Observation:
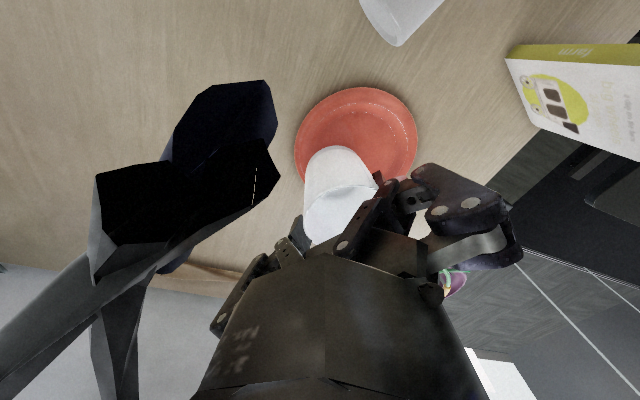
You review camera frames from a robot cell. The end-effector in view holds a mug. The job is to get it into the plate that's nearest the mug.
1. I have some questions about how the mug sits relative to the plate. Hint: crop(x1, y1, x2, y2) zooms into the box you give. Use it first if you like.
crop(220, 30, 440, 250)
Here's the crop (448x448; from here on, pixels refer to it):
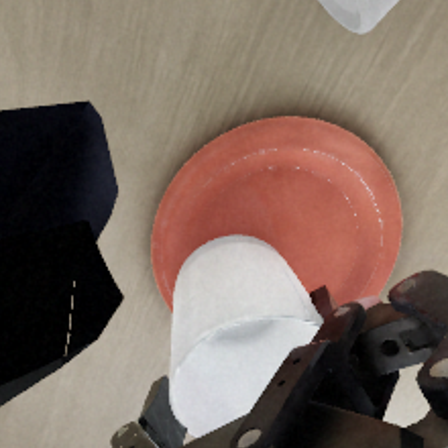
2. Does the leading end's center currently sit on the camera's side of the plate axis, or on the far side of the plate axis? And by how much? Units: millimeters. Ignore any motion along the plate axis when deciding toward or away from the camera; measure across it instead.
Far side, 6 mm
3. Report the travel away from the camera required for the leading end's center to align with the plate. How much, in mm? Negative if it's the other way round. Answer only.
-6
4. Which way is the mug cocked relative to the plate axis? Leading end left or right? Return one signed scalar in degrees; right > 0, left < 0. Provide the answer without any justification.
-1
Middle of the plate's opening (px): (277, 260)
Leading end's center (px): (232, 289)
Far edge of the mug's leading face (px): (247, 333)
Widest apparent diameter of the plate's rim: 214 px
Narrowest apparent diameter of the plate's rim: 186 px
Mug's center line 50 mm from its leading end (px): (245, 342)
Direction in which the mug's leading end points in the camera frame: [-0.07, -0.59, 0.80]
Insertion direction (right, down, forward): [-0.05, -0.58, 0.81]
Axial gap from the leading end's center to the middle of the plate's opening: 4 mm
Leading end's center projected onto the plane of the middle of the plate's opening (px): (231, 286)
